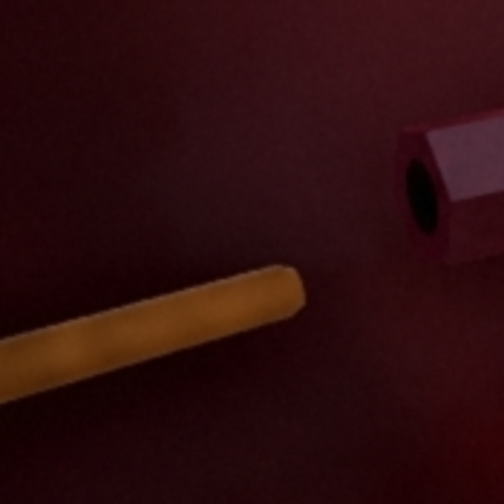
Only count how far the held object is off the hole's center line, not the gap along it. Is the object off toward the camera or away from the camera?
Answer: away from the camera
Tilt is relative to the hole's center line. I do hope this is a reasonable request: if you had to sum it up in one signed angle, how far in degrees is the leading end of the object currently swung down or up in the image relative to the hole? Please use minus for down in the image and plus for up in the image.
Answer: +3.4°
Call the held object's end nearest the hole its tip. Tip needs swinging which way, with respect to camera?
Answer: Away from the camera.
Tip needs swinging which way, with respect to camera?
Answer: Away from the camera.
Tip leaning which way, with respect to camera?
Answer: Toward the camera.
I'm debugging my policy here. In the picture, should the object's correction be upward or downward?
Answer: Upward
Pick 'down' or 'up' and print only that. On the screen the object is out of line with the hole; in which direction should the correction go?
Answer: up
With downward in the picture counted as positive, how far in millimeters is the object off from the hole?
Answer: +5 mm
